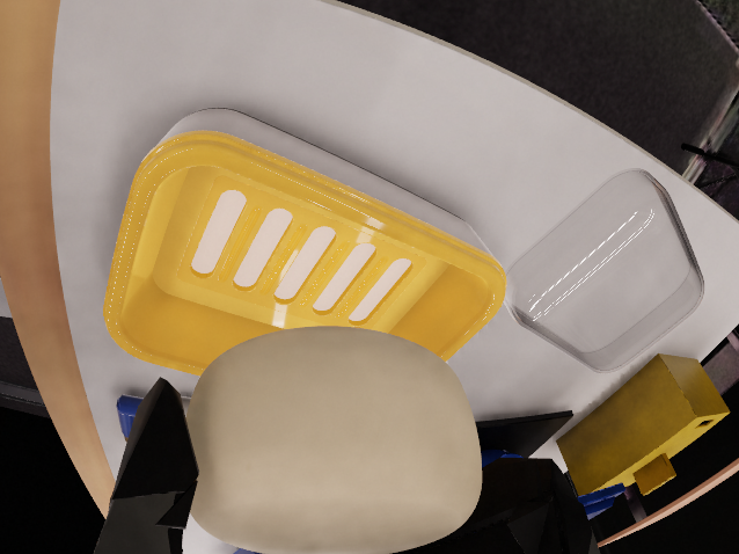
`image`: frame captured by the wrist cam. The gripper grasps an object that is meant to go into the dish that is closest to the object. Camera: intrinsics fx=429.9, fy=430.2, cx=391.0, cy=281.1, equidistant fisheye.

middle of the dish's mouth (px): x=306, y=321
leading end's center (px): x=329, y=406
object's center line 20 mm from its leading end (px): x=331, y=481
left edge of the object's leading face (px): x=205, y=407
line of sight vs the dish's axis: 48.4°
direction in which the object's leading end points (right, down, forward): [-0.10, -0.67, 0.73]
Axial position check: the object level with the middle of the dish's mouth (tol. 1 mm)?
no
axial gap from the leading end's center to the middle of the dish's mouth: 40.6 mm
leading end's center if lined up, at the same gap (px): x=318, y=431
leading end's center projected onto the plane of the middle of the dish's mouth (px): x=315, y=292
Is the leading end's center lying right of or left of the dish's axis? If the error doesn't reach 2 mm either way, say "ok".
right
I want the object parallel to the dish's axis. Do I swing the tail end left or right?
right
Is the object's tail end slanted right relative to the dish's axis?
no
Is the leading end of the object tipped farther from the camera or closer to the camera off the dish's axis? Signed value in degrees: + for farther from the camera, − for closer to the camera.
+1.1
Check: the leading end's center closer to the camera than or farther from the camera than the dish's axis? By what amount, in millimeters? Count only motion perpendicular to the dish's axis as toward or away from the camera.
12.9 mm closer
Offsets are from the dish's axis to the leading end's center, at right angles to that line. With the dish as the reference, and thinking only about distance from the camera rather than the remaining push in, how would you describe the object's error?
Closer to the camera than the target
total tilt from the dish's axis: 5.8°
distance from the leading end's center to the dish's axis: 13.4 mm
